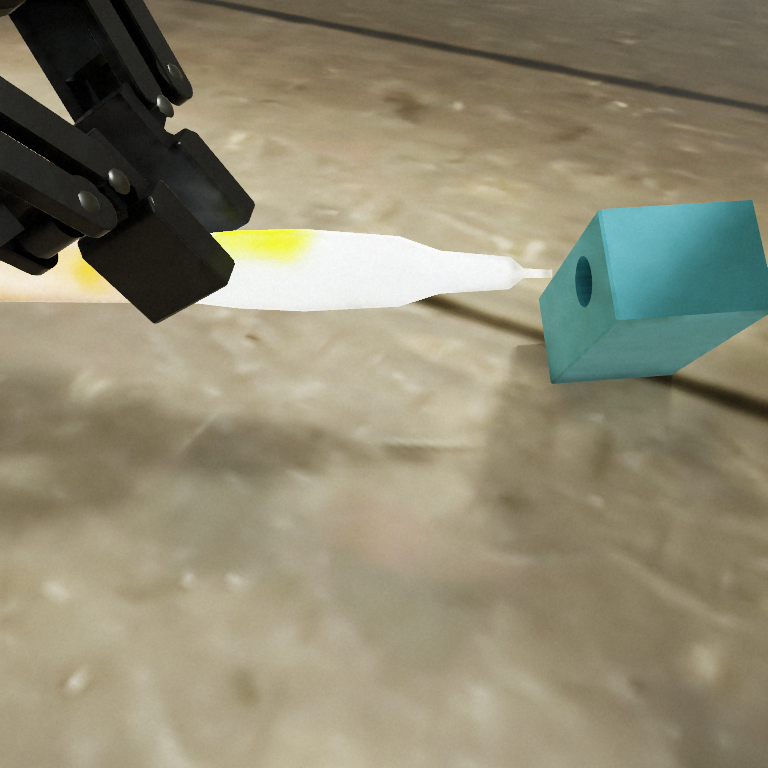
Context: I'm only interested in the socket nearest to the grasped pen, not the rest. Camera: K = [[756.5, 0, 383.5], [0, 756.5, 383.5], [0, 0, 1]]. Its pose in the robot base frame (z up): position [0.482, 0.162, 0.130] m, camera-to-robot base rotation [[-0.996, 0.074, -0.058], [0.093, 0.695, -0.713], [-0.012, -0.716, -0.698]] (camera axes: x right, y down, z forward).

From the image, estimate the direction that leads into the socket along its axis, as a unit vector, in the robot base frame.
[-1.00, 0.00, 0.00]
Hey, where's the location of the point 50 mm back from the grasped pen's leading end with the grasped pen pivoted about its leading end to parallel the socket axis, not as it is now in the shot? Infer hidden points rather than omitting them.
(282, 291)
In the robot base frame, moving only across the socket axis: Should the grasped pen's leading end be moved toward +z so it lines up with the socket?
no
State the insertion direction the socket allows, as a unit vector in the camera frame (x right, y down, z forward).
[1.00, -0.07, 0.06]
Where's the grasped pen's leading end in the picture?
(551, 273)
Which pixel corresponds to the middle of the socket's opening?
(583, 281)
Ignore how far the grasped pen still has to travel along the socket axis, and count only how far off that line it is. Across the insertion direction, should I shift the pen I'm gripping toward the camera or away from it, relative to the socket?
I should shift it away from the camera.
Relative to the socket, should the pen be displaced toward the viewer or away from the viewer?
Away from the viewer
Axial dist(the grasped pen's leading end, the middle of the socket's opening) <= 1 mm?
no
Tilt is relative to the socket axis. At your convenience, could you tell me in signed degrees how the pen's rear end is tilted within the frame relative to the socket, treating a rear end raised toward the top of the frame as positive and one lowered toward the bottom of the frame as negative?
+4.5°
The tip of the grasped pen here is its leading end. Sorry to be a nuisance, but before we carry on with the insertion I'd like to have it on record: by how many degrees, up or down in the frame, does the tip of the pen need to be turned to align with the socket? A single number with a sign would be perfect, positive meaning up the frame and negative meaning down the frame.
+4.5°
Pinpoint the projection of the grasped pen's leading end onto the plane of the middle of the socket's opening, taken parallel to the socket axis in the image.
(585, 271)
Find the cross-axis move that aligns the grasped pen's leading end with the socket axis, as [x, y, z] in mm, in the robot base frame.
[0.0, 0.0, -2.4]
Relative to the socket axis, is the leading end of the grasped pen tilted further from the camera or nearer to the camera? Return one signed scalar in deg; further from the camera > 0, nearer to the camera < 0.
-8.1
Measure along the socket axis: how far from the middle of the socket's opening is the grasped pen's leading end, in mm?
6 mm
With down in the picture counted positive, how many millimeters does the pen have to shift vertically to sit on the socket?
2 mm
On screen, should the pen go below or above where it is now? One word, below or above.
below
